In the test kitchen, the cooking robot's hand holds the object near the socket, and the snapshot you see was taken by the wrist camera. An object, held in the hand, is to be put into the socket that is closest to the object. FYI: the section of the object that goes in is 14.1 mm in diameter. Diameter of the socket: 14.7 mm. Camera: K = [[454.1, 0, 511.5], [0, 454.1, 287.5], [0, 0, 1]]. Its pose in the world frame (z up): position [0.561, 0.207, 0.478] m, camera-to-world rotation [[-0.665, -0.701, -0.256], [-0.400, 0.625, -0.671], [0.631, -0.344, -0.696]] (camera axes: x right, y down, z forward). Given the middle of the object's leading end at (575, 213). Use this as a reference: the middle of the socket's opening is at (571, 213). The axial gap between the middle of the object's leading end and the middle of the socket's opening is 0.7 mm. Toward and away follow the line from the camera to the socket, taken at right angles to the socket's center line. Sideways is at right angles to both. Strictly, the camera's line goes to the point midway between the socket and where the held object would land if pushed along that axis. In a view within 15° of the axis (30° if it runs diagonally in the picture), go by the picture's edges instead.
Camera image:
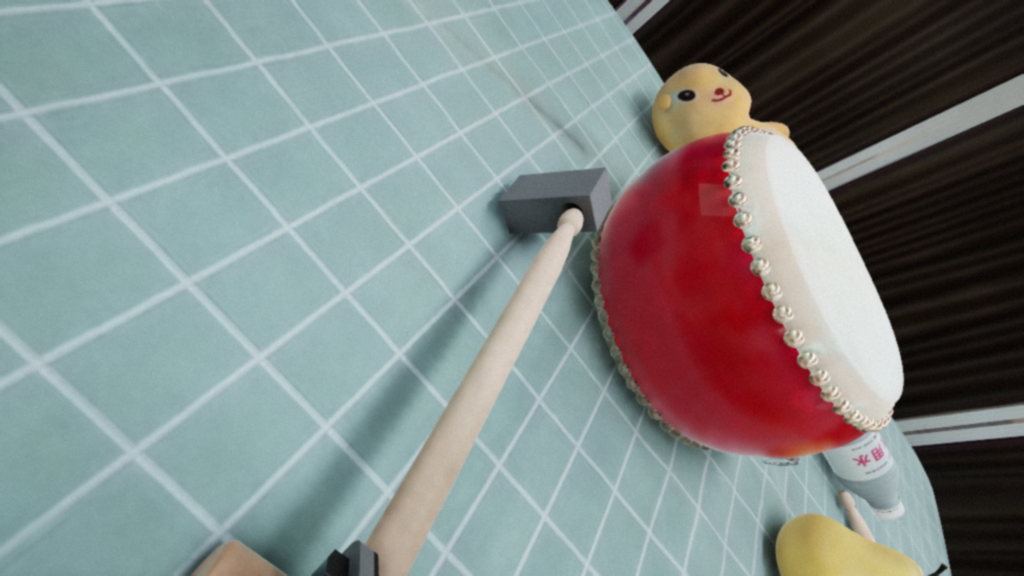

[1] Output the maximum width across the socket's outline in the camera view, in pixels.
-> 24
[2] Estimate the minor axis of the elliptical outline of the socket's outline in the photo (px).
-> 20
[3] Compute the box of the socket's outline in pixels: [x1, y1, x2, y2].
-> [559, 202, 583, 223]
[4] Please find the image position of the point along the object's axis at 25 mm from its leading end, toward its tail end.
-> (563, 236)
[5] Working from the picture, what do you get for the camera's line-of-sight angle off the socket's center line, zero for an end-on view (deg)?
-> 36.1
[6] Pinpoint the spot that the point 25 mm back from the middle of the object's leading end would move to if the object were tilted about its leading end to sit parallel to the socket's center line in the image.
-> (562, 235)
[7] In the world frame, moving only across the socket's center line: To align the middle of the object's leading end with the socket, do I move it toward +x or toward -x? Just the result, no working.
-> +x
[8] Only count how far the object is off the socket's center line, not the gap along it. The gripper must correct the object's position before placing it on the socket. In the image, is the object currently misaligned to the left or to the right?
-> To the right
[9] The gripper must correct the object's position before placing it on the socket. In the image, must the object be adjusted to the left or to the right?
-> To the left
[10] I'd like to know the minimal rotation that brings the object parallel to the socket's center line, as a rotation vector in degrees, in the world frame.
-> [-1, 0, -1]
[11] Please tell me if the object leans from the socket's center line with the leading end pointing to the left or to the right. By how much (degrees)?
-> 1.1° left
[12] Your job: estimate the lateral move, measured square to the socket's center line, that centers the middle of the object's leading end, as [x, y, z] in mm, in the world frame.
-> [1.2, 0.0, -3.1]
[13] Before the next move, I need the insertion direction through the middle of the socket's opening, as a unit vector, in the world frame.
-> [0.00, -1.00, 0.00]
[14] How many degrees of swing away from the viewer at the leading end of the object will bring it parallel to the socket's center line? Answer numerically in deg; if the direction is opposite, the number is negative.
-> -0.5
